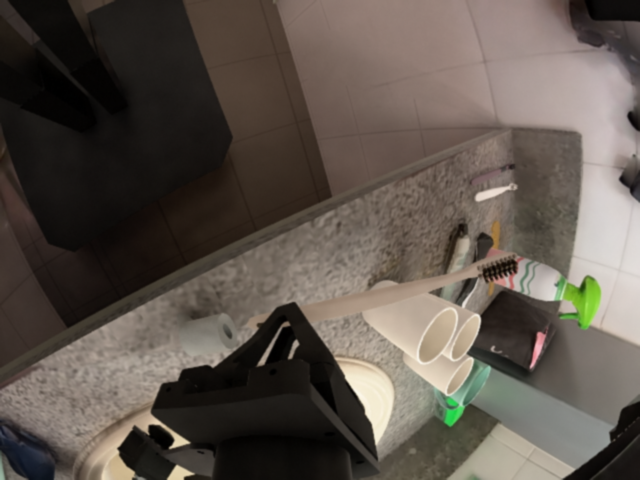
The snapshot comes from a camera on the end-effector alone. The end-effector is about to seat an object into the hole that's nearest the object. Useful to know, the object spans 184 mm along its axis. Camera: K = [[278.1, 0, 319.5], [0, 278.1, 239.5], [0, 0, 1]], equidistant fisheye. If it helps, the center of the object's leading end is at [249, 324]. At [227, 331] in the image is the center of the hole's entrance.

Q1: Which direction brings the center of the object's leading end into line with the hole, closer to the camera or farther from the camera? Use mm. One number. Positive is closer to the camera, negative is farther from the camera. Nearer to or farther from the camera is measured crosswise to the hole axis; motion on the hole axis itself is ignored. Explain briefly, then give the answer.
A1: Leading end at [249, 324], hole at [227, 331]
Gap along the axis ≈ 19.1 mm
Pushed straight in, it lands at [226, 329]
Its miss has a component of 0.3 px closer to the camera
Scale that way ≈ 0.65 px/mm
Offset = 0.3 / 0.65 = 0.5 mm
So: -0.5
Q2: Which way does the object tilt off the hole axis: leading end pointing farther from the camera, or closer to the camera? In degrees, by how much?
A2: Farther, 10°
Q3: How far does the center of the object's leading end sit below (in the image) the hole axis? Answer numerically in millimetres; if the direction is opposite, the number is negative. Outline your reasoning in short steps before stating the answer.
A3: Leading end at [249, 324], hole at [227, 331]
Gap along the axis ≈ 19.1 mm
Pushed straight in, it lands at [226, 329]
Its miss has a component of 2.1 px up in the image
Scale that way ≈ 1.33 px/mm
Offset = 2.1 / 1.33 = 1.6 mm
So: -1.6
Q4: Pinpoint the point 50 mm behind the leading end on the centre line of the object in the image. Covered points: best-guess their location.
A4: [312, 312]
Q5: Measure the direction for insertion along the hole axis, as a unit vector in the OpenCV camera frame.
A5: [-0.95, 0.30, 0.11]
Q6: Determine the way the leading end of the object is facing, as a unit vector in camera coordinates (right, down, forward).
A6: [-0.92, 0.28, 0.28]
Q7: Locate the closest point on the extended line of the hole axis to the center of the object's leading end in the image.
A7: [249, 326]
